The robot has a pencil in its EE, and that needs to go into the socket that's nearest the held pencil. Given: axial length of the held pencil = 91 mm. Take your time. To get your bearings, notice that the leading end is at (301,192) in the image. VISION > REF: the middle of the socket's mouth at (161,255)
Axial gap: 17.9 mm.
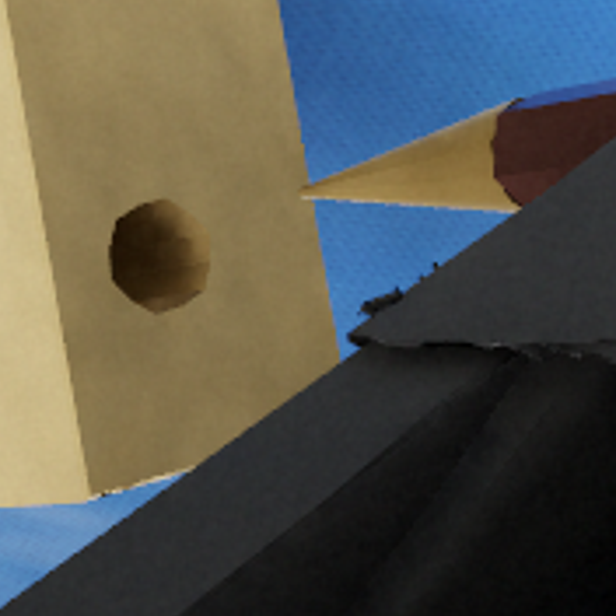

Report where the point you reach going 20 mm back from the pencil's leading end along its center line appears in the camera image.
(534,154)

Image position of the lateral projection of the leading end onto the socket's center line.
(327,223)

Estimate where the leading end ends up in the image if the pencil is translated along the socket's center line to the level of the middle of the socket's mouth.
(135,228)

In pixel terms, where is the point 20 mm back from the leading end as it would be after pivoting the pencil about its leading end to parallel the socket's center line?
(527,144)

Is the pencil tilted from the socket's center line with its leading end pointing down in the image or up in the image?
Up

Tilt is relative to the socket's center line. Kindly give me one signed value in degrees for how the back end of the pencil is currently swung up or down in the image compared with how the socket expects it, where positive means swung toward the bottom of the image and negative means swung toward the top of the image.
+2°

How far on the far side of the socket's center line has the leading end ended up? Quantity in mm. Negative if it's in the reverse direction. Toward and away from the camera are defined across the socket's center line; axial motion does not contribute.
-1.4

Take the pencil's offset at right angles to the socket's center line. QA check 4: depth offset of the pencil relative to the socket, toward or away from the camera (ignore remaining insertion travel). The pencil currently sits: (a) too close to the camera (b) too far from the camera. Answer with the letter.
a

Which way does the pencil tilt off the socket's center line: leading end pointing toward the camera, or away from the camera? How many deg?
Toward, 1°
